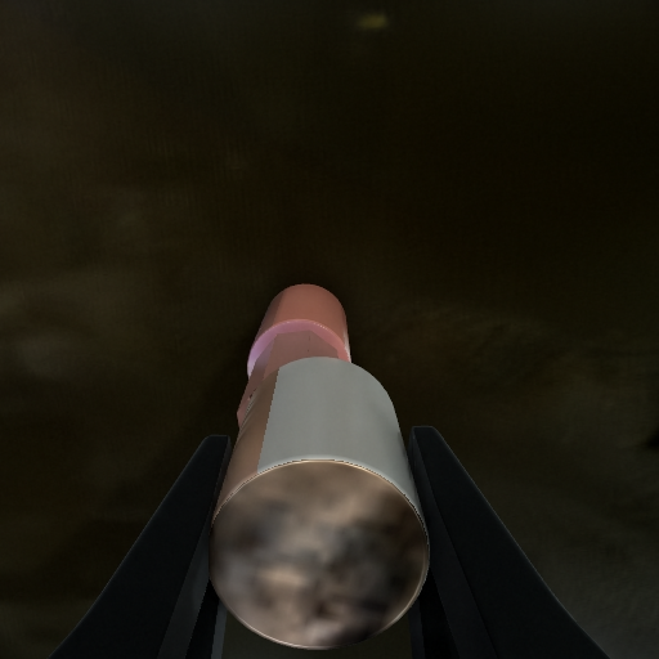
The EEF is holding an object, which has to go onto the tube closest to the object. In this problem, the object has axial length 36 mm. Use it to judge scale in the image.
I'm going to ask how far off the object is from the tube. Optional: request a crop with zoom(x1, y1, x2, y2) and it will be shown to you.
zoom(100, 240, 490, 630)
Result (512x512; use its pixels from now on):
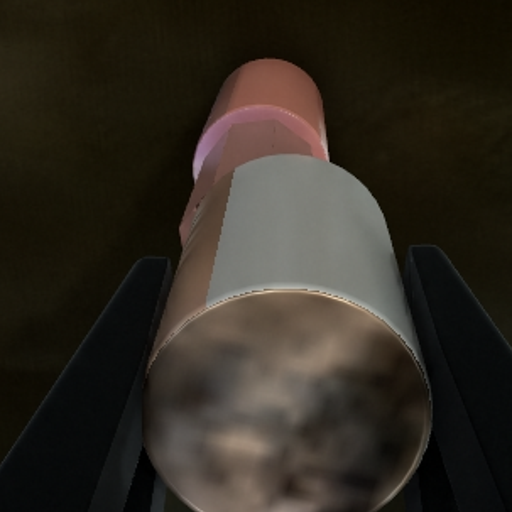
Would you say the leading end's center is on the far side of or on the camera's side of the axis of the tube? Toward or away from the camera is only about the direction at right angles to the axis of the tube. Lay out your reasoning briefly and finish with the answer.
Leading end at [288, 246], tube at [250, 245]
Gap along the axis ≈ 9.2 mm
Pushed straight on, it lands at [289, 219]
Its miss has a component of 28.7 px towards the camera
Scale that way ≈ 6.54 px/mm
Offset = 28.7 / 6.54 = 4.4 mm
So: camera's side
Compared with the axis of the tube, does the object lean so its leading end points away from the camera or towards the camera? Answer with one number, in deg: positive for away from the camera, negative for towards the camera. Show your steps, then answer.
If it were straight, the object would be seen about 24° from end-on
It's seen about 25° from end-on
Its tail end leans 25 - 24 = 1° away from the camera, so its leading end points towards the camera
So: -1
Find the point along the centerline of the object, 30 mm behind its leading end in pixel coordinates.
[286, 382]
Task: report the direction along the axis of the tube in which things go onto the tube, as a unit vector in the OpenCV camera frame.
[0.00, -0.26, 0.97]
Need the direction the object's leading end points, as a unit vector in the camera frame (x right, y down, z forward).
[-0.01, -0.27, 0.96]
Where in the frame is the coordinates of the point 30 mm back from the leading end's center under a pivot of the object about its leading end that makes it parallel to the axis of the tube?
[285, 379]
